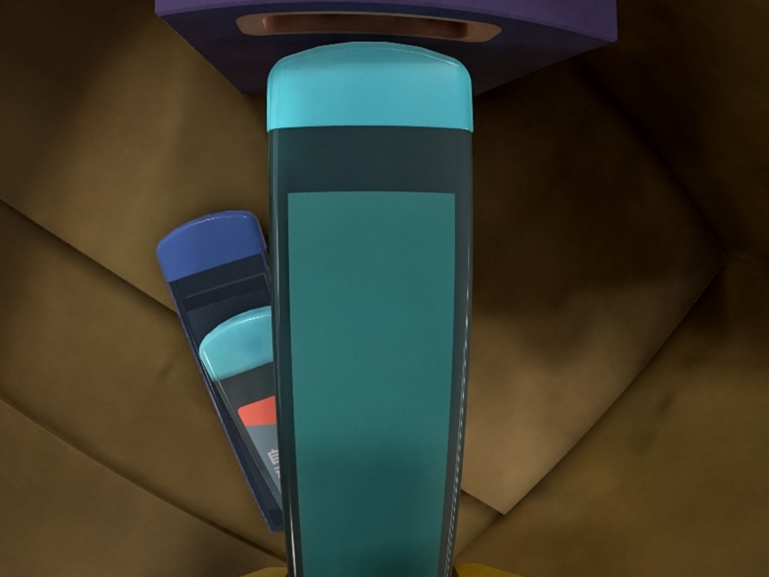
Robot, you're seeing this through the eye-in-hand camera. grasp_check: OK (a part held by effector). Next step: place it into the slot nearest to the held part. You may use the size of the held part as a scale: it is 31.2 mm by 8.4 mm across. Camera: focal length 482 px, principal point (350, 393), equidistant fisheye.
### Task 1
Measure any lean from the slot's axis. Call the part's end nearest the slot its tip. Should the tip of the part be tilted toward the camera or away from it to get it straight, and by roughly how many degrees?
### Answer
Toward the camera, 10°
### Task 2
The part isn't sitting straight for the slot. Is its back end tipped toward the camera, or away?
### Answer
Toward
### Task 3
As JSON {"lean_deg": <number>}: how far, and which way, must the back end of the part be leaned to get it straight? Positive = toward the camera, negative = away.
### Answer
{"lean_deg": -10}
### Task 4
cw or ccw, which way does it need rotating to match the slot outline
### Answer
cw
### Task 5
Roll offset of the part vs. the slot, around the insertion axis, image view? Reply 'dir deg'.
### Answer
ccw 4
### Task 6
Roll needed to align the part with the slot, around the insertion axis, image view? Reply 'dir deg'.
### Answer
cw 4
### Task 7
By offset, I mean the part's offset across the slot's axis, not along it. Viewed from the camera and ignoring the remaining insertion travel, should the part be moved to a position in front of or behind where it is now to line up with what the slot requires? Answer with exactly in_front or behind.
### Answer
in_front
